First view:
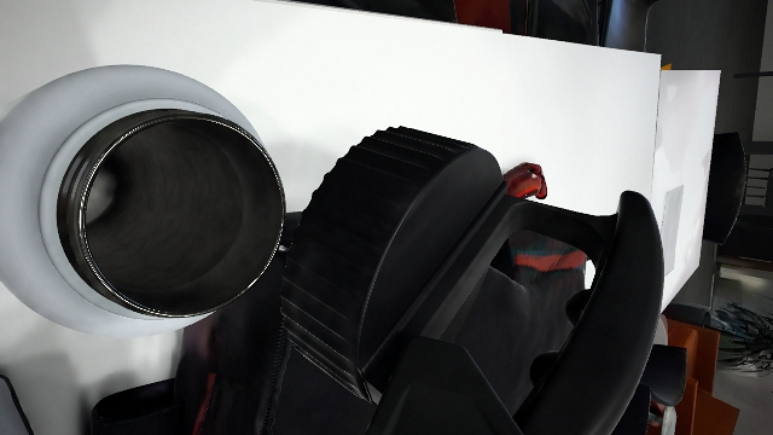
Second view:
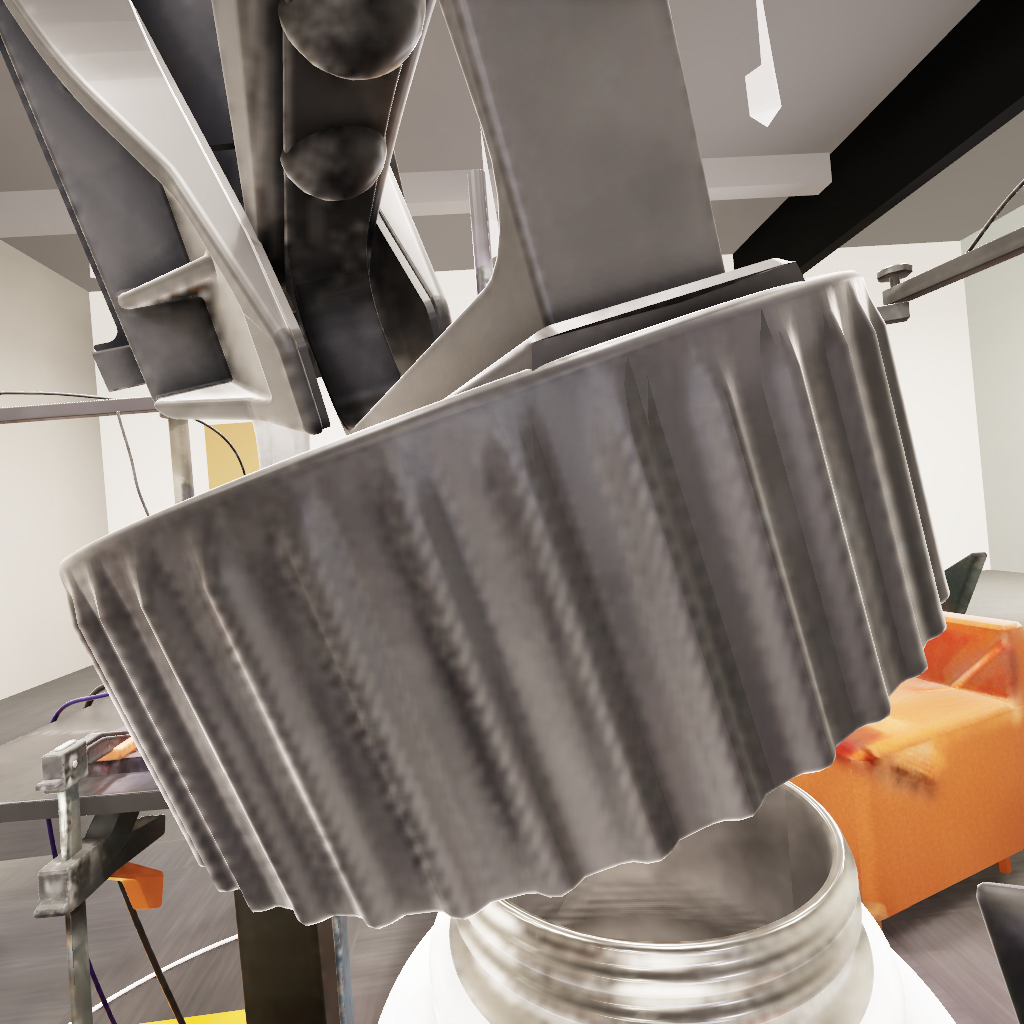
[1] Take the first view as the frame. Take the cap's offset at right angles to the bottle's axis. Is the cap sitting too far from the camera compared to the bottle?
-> Yes

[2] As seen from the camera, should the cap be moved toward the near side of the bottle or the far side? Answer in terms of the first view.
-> near

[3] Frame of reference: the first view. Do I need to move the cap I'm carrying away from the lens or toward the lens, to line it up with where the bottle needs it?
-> I need to move it toward the lens.

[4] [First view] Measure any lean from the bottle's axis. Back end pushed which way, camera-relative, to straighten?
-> Toward the camera.

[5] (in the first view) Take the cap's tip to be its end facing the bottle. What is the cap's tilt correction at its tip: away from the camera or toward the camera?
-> The tip needs 15° away from the camera.

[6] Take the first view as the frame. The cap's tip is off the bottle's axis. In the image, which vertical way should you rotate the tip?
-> Down

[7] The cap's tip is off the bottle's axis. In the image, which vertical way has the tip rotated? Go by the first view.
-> Up

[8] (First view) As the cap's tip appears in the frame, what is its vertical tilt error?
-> Tip tilted up
